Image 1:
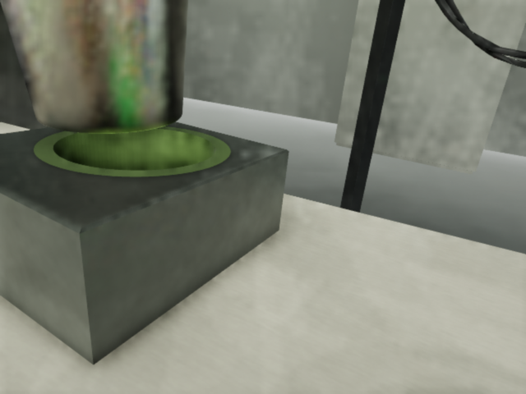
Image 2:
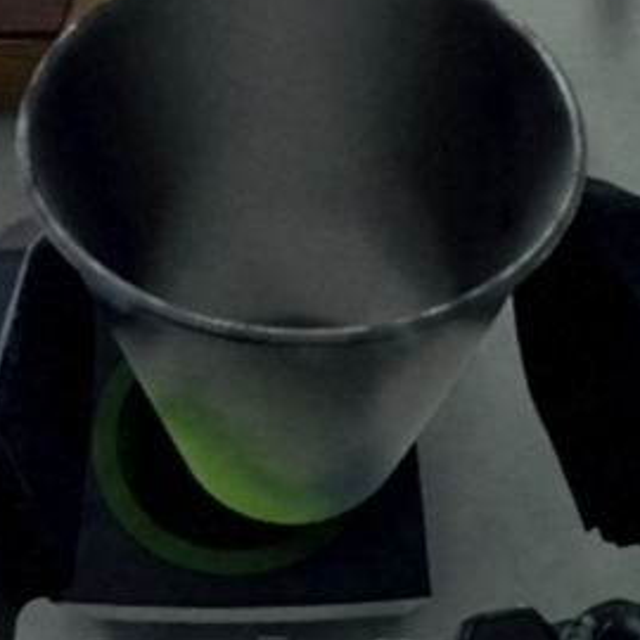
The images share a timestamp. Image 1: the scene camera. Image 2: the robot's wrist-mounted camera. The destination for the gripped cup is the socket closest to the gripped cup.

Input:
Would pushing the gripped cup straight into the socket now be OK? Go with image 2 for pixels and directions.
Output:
Not yet. Swing the gripped cup's top 3° to the near side, pivoting on its lower end. Shift the gripped cup 12 mm left. Then slide it straight in.
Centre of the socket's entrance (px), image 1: (139,145)
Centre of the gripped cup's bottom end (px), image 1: (113,116)
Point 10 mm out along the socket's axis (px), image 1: (138,114)
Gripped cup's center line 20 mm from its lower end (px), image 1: (106,51)
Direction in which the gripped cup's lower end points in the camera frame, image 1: [-0.05, 0.90, 0.42]
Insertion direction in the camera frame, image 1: [-0.09, 0.92, 0.38]
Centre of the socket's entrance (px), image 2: (235,431)
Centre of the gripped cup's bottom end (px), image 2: (292,416)
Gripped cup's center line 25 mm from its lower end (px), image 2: (294,354)
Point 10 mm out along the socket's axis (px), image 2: (231,414)
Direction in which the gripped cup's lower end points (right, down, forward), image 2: [0.05, 0.66, 0.75]
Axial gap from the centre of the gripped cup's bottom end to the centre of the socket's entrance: 7 mm
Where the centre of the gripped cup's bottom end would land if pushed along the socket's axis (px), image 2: (291,428)
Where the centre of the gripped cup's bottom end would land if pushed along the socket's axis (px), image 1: (115,138)
